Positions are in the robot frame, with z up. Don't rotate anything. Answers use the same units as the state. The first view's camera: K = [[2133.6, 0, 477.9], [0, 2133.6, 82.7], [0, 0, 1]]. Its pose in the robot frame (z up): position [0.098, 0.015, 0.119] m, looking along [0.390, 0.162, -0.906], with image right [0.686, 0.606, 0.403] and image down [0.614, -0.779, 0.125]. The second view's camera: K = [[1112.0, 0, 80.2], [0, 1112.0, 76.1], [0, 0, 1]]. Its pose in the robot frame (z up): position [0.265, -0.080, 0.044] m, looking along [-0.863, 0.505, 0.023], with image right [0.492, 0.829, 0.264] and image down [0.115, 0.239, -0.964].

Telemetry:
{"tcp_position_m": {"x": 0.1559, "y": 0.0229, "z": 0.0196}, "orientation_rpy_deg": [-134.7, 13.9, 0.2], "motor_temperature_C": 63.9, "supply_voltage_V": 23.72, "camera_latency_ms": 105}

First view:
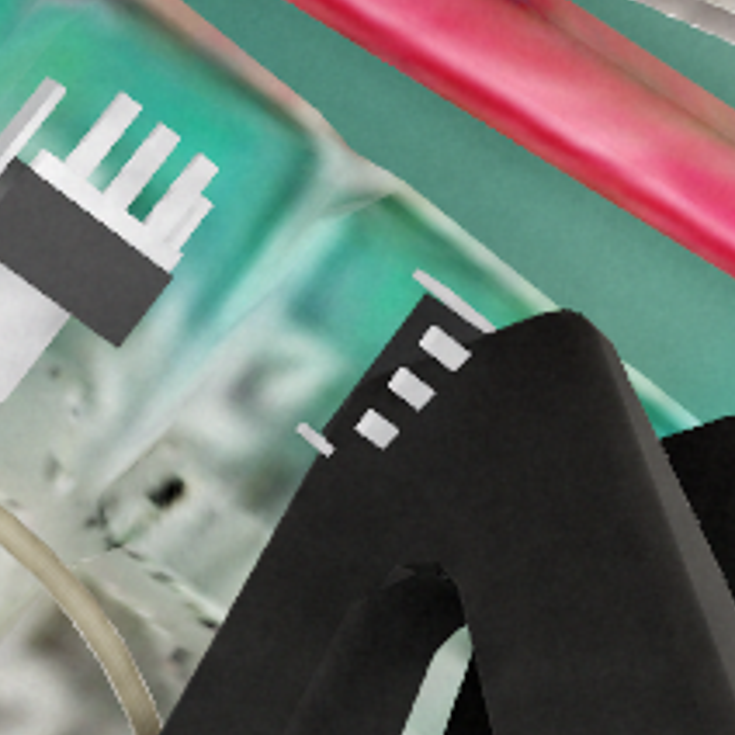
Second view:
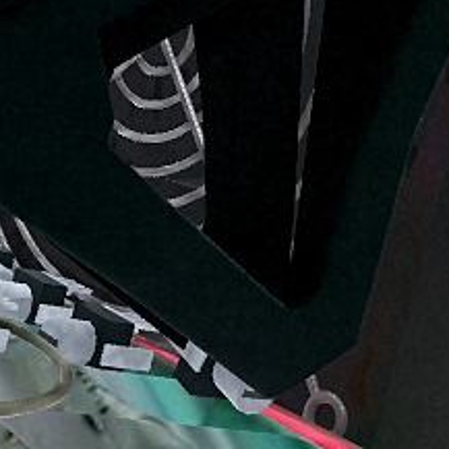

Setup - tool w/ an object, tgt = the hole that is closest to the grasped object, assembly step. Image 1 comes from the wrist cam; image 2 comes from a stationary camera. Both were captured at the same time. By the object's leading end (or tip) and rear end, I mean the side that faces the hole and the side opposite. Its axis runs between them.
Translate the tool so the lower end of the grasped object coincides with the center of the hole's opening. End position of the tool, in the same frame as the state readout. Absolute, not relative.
{"x": 0.1563, "y": 0.0195, "z": 0.0174}
